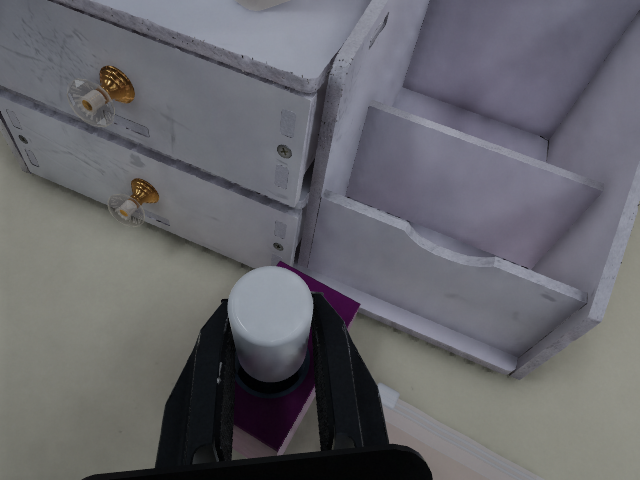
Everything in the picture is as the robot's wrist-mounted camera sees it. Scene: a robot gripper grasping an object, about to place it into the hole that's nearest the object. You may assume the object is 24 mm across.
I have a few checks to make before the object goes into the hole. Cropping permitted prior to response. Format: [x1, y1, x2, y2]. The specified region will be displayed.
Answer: [200, 250, 420, 470]
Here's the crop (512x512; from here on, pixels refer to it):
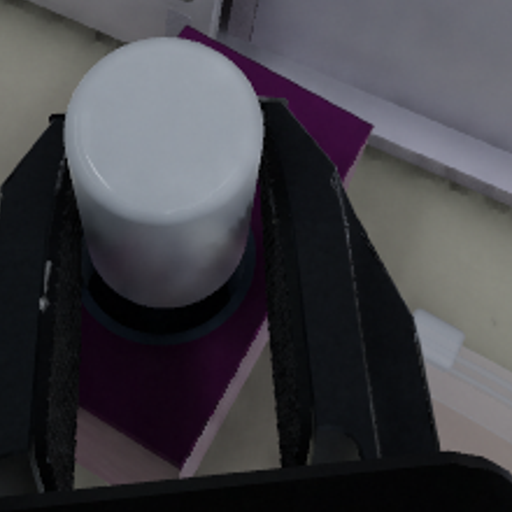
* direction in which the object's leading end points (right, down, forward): [-0.08, 0.49, 0.87]

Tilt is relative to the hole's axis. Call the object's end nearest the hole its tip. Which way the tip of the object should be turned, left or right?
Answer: It should be turned to the left.

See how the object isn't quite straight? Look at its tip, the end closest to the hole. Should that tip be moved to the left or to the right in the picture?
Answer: Left

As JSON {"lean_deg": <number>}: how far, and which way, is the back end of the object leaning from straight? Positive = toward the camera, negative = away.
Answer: {"lean_deg": 7}

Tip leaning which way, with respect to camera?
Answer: Away from the camera.
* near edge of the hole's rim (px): [154, 334]
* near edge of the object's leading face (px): [158, 308]
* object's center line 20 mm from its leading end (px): [166, 183]
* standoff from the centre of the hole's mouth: 7.5 mm
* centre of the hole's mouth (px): [163, 251]
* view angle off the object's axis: 16°
